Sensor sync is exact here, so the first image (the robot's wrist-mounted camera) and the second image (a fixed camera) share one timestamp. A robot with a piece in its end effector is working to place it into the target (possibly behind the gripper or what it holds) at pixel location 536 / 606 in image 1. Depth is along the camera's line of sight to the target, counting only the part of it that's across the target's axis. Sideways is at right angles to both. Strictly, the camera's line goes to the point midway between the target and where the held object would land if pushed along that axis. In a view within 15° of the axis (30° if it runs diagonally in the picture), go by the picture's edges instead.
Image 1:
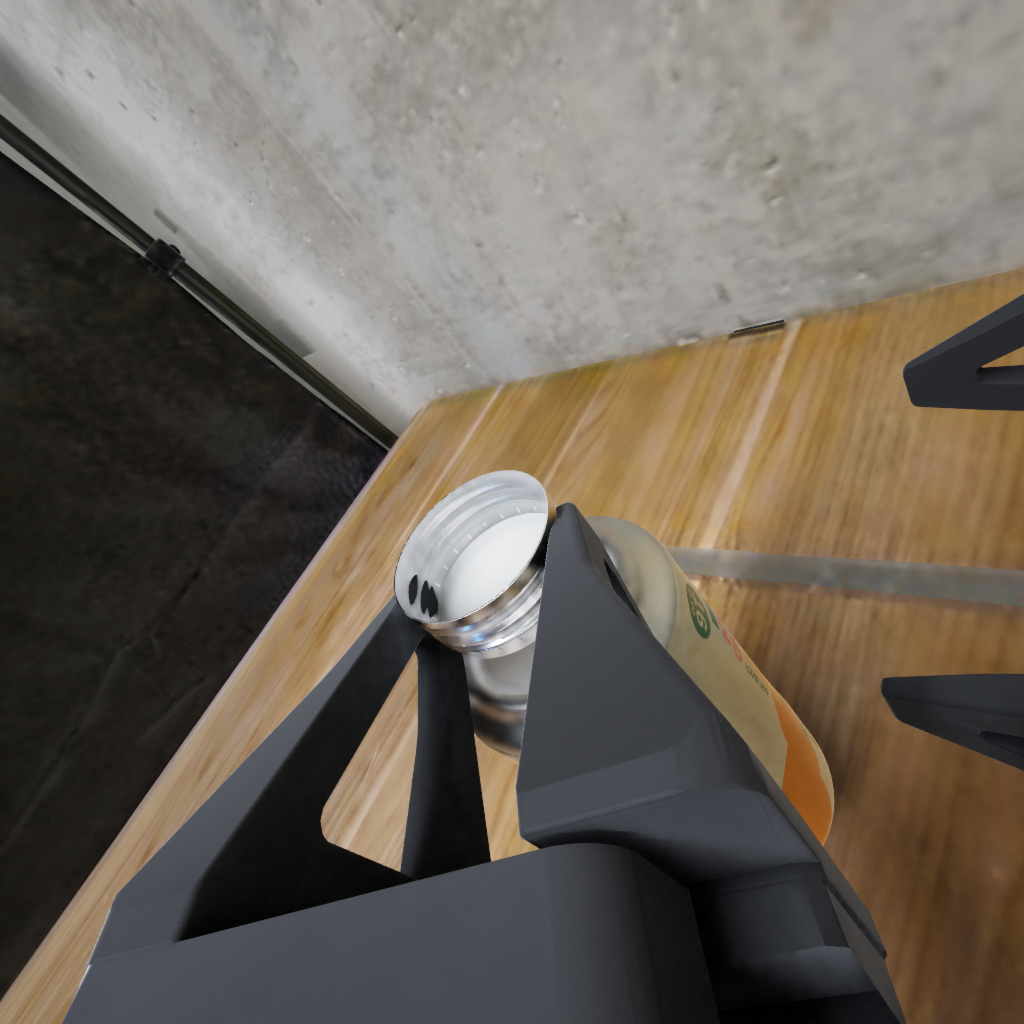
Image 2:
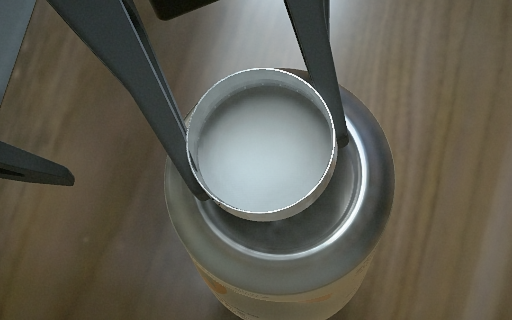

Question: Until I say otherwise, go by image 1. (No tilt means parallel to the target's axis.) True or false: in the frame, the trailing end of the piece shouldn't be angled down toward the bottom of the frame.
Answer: False

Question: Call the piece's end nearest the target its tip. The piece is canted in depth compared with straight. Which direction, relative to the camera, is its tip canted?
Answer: Away from the camera

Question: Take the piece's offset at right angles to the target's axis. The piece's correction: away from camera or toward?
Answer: Away from the camera.

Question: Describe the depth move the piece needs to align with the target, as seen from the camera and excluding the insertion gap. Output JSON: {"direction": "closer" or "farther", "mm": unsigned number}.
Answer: {"direction": "farther", "mm": 4}
